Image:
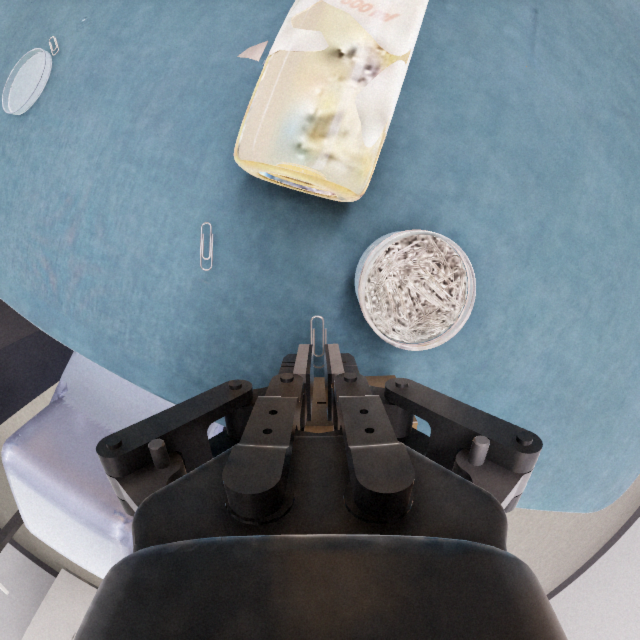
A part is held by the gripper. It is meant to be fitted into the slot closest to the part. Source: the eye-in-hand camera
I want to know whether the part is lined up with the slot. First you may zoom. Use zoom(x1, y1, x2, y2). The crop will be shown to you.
zoom(240, 300, 380, 440)
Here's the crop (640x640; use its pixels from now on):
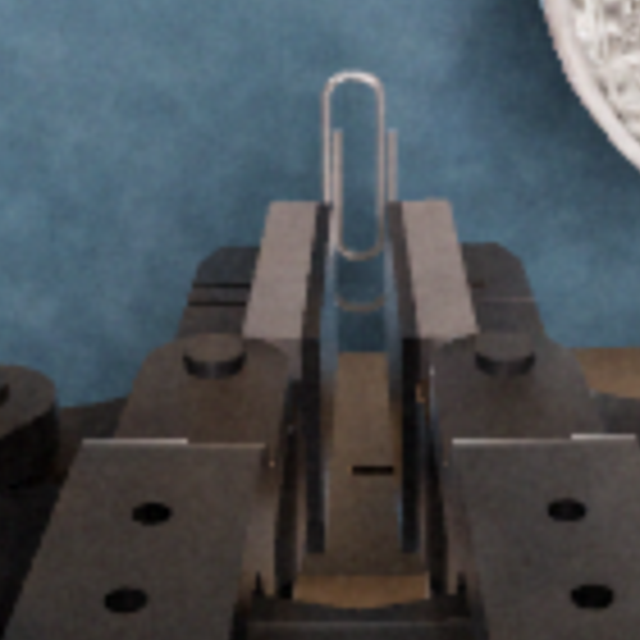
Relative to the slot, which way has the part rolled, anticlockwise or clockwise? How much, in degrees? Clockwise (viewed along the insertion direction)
Can't tell exactly from this view: somewhere between 3° clockwise and 28° anticlockwise. A closer look or another angle would help.
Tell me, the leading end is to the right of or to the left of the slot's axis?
left
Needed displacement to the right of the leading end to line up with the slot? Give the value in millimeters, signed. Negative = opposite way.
2.5
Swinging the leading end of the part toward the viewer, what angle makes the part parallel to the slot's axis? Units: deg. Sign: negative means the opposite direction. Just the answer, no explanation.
4
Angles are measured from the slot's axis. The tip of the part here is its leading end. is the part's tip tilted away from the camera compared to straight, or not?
yes
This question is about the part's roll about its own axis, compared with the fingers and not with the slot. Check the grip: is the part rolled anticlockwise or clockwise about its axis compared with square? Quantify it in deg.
Can't tell exactly from this view: somewhere between 19° clockwise and 12° anticlockwise. A closer look or another angle would help.
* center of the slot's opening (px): (385, 470)
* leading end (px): (361, 311)
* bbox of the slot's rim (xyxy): [348, 465, 422, 474]
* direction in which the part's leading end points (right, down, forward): [0.01, 0.94, 0.35]
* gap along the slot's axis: 20.4 mm
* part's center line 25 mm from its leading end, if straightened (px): (357, 96)
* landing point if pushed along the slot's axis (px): (363, 468)
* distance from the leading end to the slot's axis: 2.6 mm
